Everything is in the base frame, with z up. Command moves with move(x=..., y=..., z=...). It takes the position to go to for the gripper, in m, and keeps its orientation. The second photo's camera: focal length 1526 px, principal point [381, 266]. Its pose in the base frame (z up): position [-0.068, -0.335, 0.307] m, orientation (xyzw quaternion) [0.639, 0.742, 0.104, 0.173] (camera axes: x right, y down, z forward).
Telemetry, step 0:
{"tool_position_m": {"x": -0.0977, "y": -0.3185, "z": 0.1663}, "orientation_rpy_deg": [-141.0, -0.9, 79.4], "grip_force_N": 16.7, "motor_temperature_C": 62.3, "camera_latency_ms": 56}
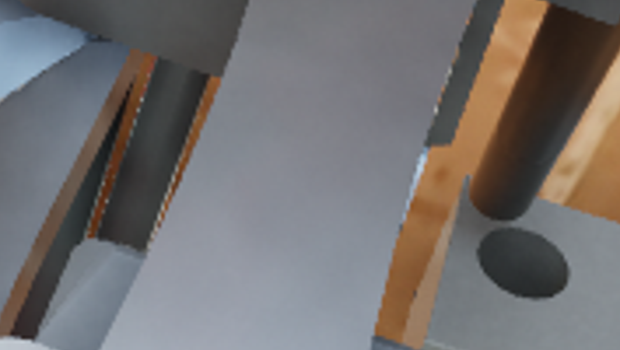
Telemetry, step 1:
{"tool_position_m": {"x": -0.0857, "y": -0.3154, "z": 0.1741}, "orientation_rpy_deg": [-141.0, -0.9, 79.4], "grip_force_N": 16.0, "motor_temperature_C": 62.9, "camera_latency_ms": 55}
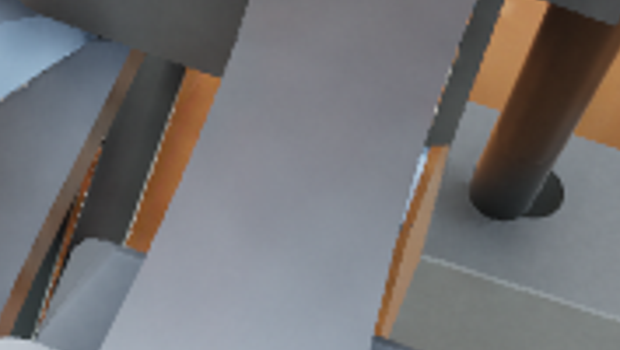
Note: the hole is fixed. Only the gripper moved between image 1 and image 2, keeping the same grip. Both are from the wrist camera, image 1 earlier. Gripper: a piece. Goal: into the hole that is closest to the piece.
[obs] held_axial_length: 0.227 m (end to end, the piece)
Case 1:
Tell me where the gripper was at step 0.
{"x": -0.0977, "y": -0.3185, "z": 0.1663}

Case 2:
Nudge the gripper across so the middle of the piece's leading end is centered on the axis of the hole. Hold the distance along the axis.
move(x=-0.0886, y=-0.3116, z=0.1668)
